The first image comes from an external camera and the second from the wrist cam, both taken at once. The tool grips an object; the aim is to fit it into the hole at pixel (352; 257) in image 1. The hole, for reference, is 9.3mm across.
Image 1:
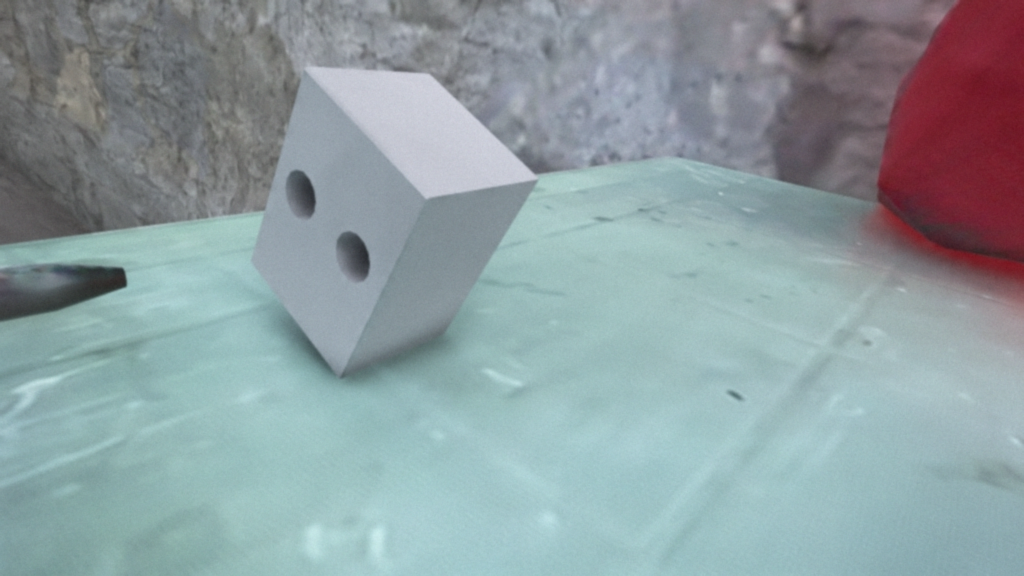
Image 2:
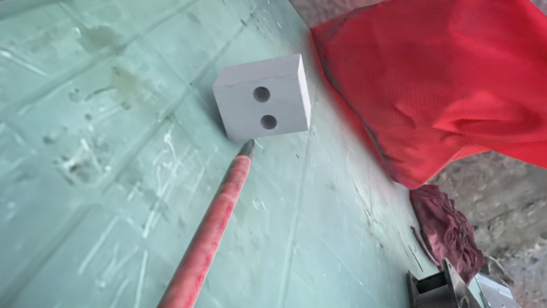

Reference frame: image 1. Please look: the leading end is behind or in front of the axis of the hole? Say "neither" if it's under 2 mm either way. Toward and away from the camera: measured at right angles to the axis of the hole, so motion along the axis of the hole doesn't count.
behind
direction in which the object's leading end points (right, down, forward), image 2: [0.15, -0.45, 0.88]
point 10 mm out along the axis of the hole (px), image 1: [301, 269]
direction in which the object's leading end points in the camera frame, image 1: [0.69, -0.17, 0.71]
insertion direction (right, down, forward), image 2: [0.10, -0.55, 0.83]
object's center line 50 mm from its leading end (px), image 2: [224, 200]
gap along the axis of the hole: 32.2 mm
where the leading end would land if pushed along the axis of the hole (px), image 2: [260, 109]
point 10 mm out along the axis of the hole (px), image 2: [266, 131]
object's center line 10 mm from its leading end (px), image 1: [31, 289]

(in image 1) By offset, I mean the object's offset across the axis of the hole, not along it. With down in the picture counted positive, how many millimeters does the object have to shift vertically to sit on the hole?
4.6 mm
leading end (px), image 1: [123, 277]
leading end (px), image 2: [251, 141]
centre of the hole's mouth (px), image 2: [268, 122]

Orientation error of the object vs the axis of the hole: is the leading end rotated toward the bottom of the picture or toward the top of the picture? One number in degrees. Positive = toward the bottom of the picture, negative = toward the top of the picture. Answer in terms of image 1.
+5

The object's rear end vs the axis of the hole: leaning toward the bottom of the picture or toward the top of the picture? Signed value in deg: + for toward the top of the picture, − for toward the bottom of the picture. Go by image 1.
+5
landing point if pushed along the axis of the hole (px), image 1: [322, 237]

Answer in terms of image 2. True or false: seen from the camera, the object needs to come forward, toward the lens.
False

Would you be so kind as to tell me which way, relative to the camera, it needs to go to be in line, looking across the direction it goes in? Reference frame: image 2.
Away from the camera

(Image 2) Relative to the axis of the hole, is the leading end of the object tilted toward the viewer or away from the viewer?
away

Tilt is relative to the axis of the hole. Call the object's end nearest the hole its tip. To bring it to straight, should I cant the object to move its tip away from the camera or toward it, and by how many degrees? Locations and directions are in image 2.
Tip toward the camera, 6°

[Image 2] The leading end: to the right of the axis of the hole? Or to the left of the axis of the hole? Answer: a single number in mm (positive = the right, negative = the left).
-5.9

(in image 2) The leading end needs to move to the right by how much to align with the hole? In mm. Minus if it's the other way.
+5.9

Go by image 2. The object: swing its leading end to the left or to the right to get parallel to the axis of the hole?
left

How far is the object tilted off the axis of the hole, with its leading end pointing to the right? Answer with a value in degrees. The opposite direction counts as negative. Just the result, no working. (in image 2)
+4
